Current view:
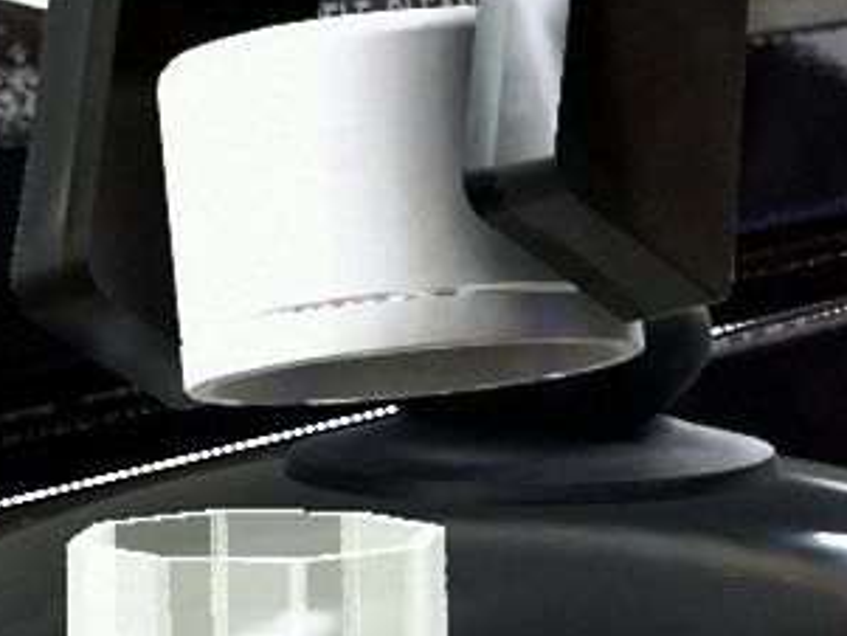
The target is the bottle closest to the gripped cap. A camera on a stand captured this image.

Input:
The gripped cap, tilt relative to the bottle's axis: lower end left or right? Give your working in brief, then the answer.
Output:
Lower end at (415, 378)
20 mm back along its center line: (382, 82)
If it were straight, that would be at (411, 78)
The difference has a component of 28.5 px left
At about 14.97 px/mm, that's 28.5 / 14.97 = 1.9 mm
Its upper end leans asin(1.9 / 20) = 5° that way, so its lower end points right
Final answer: Right

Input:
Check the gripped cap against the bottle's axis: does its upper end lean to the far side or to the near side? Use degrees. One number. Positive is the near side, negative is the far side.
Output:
-11

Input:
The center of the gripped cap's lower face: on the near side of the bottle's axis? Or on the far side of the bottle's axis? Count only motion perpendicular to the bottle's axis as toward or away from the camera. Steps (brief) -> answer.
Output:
Lower end at (415, 378), bottle at (256, 532)
Gap along the axis ≈ 11.2 mm
Pushed straight on, it lands at (418, 543)
Its miss has a component of 13.9 px to the near side
Scale that way ≈ 1.92 px/mm
Offset = 13.9 / 1.92 = 7.2 mm
Final answer: Near side

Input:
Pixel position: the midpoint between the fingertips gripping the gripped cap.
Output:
(364, 320)

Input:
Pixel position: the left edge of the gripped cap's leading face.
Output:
(180, 404)

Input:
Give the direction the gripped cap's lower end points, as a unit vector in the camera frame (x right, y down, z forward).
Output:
[0.11, 0.99, -0.03]

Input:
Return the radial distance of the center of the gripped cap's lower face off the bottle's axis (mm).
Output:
13.1
